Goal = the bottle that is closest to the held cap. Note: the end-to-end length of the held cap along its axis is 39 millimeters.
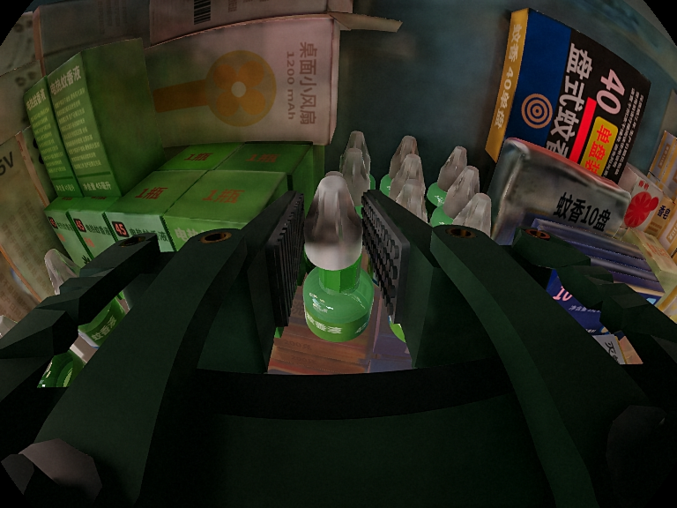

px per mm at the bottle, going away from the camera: 1.4
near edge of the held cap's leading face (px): (332, 270)
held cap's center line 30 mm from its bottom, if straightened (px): (334, 192)

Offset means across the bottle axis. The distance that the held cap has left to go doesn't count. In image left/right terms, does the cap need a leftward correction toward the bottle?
No

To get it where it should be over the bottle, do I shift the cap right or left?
right
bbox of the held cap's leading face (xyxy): [305, 226, 361, 270]

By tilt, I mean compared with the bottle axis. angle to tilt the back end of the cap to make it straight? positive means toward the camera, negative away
-10°
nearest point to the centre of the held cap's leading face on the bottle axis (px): (340, 246)
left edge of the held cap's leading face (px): (305, 246)
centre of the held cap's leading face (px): (333, 247)
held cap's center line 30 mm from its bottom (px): (333, 200)
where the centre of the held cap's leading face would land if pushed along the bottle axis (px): (333, 254)
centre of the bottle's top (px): (340, 254)
